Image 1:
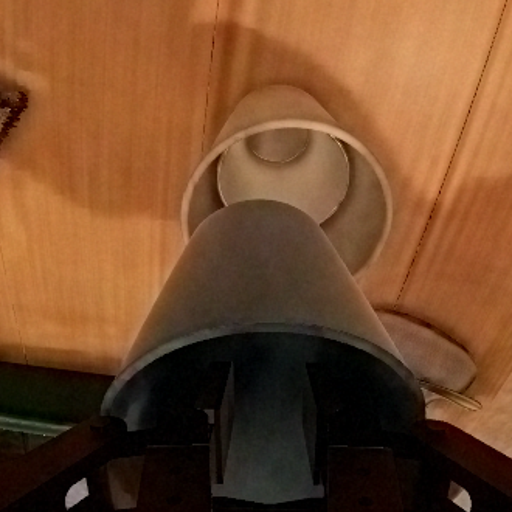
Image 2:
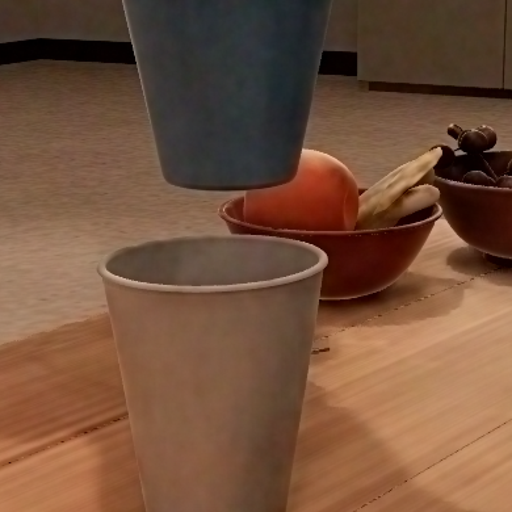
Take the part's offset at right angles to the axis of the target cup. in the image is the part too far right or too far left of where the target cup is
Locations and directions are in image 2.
too far right

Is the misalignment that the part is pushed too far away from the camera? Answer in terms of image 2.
No

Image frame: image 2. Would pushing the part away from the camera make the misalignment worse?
No
